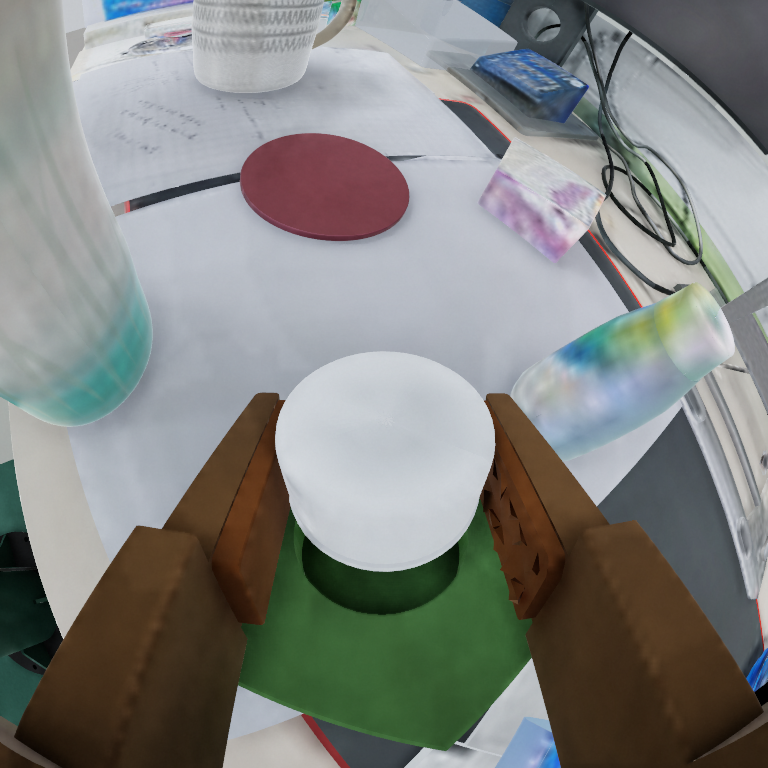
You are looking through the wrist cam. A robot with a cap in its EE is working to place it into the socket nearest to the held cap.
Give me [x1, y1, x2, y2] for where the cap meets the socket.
[240, 390, 560, 710]
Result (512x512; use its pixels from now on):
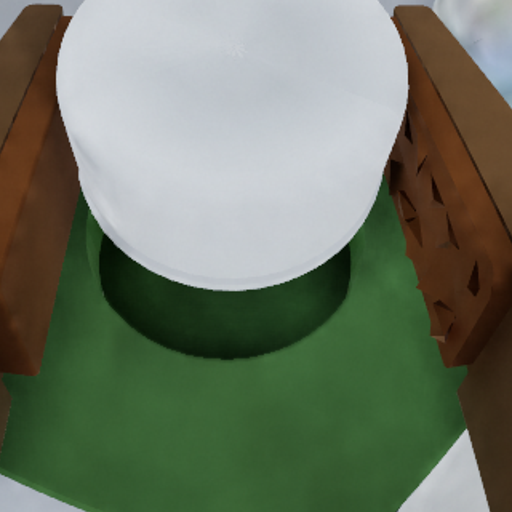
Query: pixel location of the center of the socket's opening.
(225, 225)
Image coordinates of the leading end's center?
(230, 148)
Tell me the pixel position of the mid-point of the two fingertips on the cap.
(228, 63)
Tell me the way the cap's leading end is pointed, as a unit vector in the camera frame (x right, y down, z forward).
[-0.02, 0.71, 0.70]
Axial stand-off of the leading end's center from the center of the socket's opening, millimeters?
16.3 mm
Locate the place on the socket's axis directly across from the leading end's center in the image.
(225, 153)
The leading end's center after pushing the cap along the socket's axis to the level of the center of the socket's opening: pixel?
(229, 220)
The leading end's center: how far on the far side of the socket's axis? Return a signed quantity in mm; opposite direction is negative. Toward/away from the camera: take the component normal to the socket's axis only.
0.6
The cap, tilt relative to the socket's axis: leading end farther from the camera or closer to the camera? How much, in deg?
3 degrees farther
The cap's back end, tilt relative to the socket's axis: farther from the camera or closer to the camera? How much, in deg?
3 degrees closer
